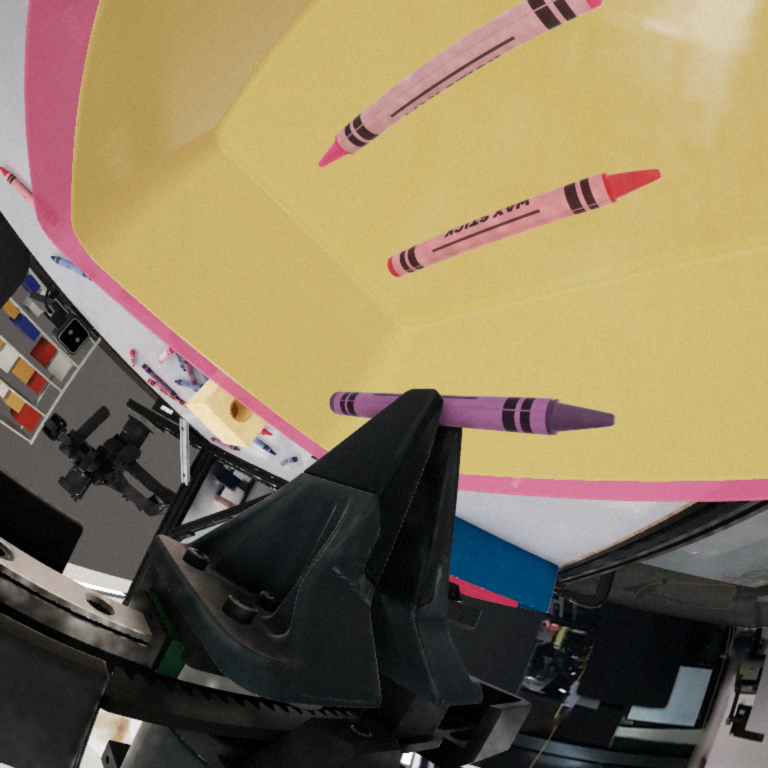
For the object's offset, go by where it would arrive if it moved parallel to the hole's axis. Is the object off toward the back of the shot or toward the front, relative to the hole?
Toward the back
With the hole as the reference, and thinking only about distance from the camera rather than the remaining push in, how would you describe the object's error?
Further from the camera than the target
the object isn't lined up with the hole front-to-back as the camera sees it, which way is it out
back, away from the camera
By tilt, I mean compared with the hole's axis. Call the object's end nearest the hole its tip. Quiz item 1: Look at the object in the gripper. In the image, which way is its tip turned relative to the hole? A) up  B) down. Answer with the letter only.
A
